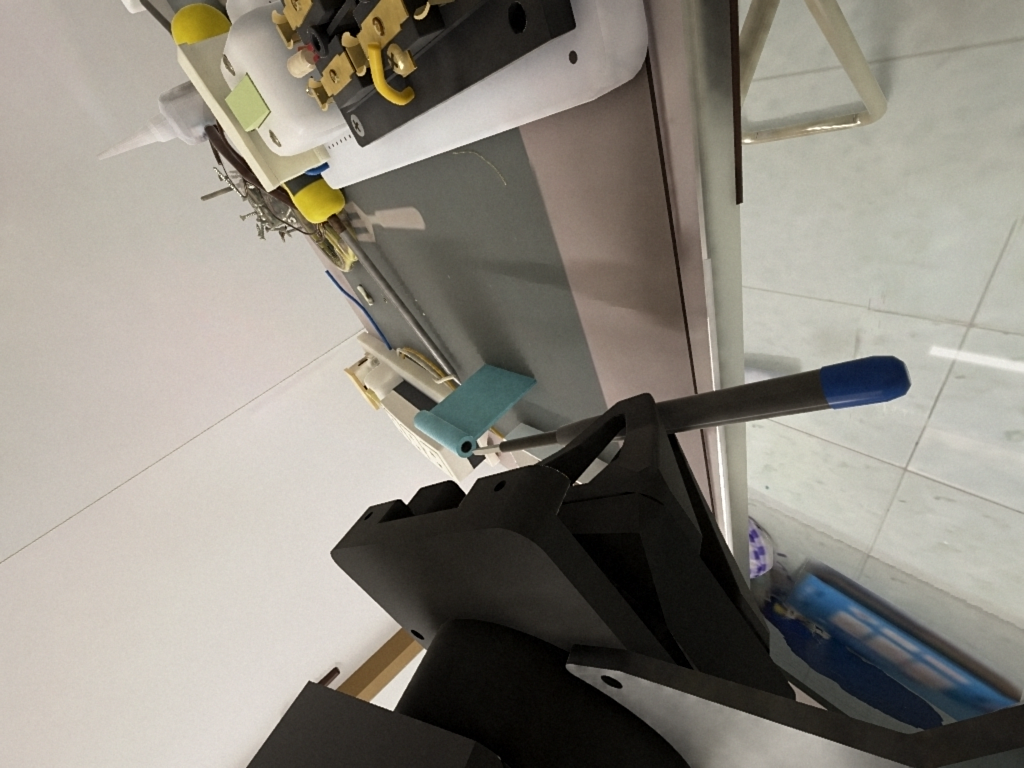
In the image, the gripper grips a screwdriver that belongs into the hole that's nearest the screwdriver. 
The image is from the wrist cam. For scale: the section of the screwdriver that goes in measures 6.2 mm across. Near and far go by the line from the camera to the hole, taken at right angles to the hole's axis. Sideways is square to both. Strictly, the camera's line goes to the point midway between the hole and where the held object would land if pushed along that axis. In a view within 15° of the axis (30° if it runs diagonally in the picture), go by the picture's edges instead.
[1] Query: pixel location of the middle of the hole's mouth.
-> (466, 447)

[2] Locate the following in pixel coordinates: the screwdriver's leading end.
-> (473, 452)

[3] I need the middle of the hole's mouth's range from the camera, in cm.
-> 25.0 cm

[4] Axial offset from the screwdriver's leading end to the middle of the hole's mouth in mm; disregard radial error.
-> 3.4 mm

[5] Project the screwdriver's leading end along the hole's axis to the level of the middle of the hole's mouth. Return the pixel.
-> (470, 450)

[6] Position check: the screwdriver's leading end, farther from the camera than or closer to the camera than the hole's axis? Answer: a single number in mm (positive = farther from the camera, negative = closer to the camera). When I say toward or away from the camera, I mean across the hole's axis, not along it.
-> 3.9

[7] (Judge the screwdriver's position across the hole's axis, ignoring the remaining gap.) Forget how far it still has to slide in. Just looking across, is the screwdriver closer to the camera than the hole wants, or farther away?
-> farther away

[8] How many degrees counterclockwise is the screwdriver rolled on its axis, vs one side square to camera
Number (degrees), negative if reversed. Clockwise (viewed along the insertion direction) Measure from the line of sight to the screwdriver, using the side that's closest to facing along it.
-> 36

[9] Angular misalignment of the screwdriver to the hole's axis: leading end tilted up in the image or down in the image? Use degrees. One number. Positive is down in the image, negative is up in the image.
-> 22

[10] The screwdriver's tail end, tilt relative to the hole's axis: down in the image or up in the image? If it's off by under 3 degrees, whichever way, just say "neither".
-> Up
